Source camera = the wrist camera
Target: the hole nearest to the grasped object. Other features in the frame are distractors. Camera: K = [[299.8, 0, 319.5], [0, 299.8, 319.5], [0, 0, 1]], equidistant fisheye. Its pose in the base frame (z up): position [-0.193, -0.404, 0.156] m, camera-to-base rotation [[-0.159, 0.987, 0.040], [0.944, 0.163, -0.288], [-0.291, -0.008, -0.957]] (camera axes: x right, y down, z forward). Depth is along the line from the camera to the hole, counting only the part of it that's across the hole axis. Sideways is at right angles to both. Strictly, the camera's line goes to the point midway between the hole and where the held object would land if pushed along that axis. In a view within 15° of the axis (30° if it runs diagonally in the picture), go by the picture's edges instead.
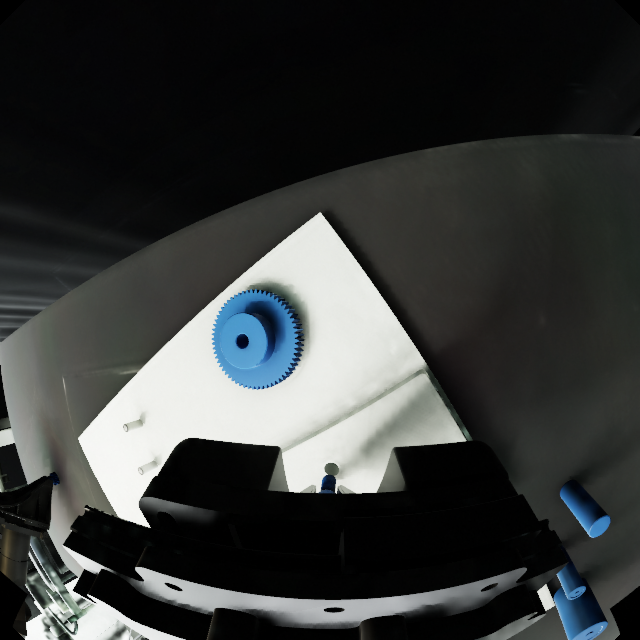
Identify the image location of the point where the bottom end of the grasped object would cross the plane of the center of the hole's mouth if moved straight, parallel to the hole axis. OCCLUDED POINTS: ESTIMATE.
(330,477)
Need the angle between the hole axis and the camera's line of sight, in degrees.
31
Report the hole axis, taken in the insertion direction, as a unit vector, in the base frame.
[0.00, 0.00, -1.00]
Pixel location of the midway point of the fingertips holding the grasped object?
(325,491)
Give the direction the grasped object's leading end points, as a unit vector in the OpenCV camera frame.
[0.08, -0.01, 1.00]
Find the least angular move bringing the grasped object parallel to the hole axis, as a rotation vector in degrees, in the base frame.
[12, 1, 0]
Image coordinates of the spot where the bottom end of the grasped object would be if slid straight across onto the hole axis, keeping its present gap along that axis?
(330,472)
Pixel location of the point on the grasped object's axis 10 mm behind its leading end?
(328,488)
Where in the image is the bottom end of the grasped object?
(329,479)
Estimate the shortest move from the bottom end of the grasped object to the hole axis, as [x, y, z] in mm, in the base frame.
[-5.6, -0.4, 0.0]
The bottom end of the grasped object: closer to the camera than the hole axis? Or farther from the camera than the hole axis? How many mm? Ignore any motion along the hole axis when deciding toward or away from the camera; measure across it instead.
5 mm farther
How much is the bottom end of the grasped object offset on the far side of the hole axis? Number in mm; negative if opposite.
5
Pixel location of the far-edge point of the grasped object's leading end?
(326,485)
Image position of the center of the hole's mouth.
(331,469)
